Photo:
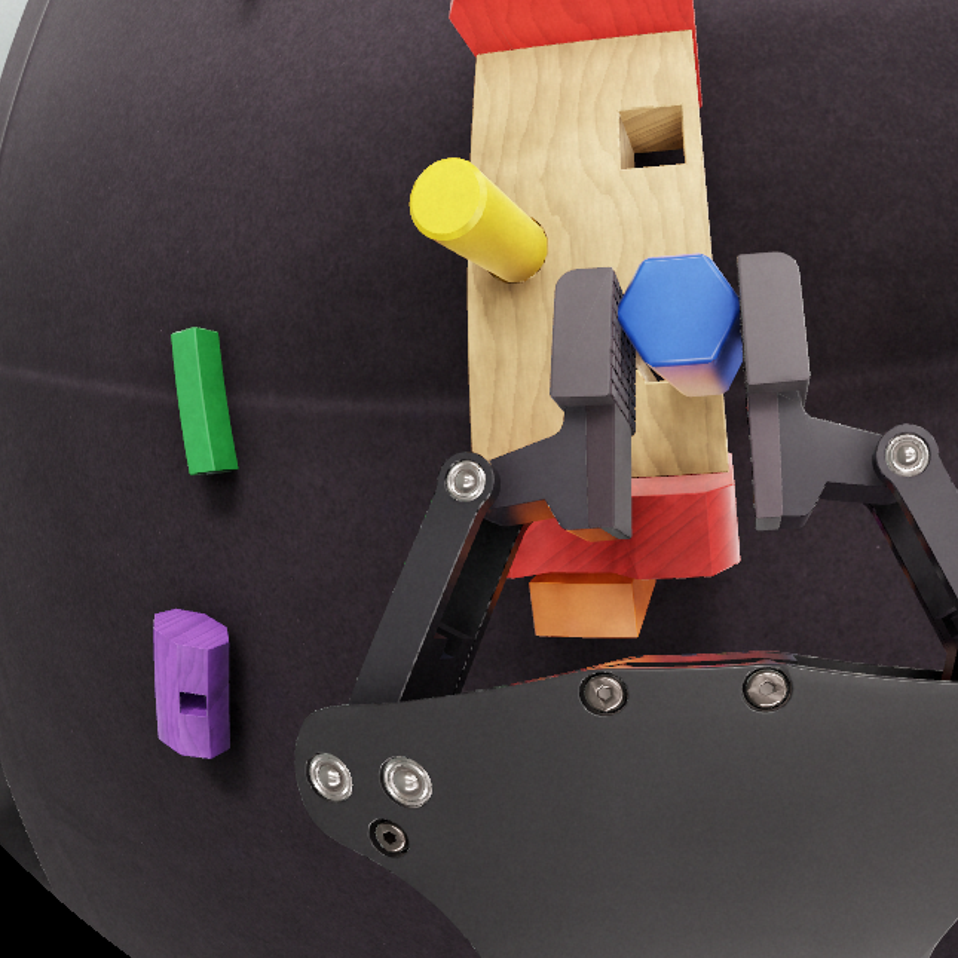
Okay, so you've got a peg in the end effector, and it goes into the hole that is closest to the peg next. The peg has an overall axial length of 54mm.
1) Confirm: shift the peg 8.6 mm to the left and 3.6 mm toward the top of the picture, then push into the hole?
Not yet. Swing the peg's rear end 4° toward the bottom of the picture, pivoting on its leading end. Then make that move, and guide it straight in.
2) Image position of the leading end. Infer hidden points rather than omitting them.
(703, 360)
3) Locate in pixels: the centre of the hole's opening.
(665, 346)
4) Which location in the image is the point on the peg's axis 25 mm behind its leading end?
(694, 342)
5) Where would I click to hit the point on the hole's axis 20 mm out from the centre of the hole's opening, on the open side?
(655, 338)
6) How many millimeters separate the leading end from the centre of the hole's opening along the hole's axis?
Unclear from nearly end-on: about 0 to 12 mm. A look from the side would help.
